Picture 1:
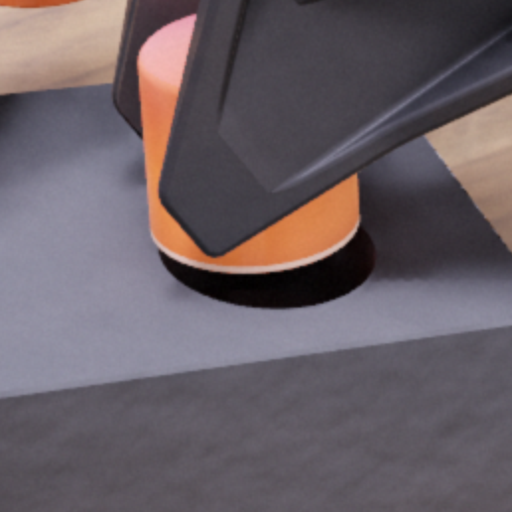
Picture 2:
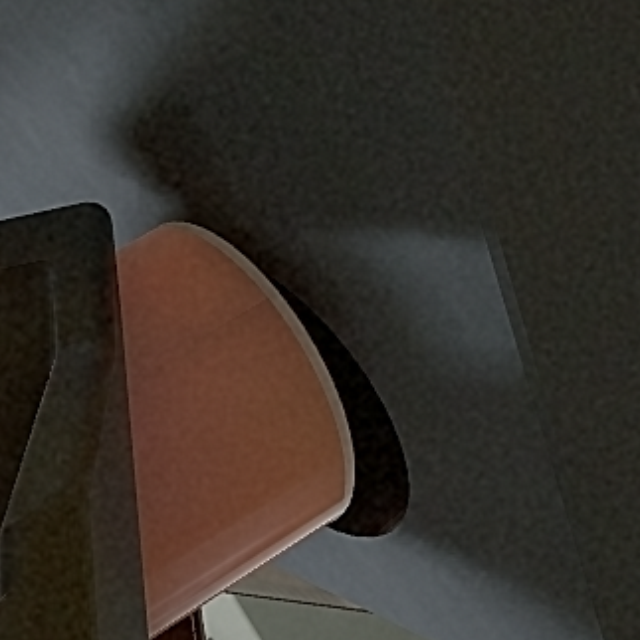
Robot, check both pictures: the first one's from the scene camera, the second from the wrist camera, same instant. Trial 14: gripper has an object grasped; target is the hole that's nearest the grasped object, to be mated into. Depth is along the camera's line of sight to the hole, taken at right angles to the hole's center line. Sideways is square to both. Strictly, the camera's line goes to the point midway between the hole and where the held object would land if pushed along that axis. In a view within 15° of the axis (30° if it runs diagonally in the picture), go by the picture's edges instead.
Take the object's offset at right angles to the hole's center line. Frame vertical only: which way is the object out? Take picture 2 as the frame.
Toward the top
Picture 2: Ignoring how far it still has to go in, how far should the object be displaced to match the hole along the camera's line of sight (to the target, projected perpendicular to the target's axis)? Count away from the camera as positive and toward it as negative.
+1.7 mm
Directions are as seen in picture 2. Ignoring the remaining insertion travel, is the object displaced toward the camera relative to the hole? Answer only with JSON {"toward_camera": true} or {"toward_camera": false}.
{"toward_camera": true}
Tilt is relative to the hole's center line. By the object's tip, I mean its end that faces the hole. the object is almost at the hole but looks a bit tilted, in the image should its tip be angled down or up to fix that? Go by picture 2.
its tip should be angled up.
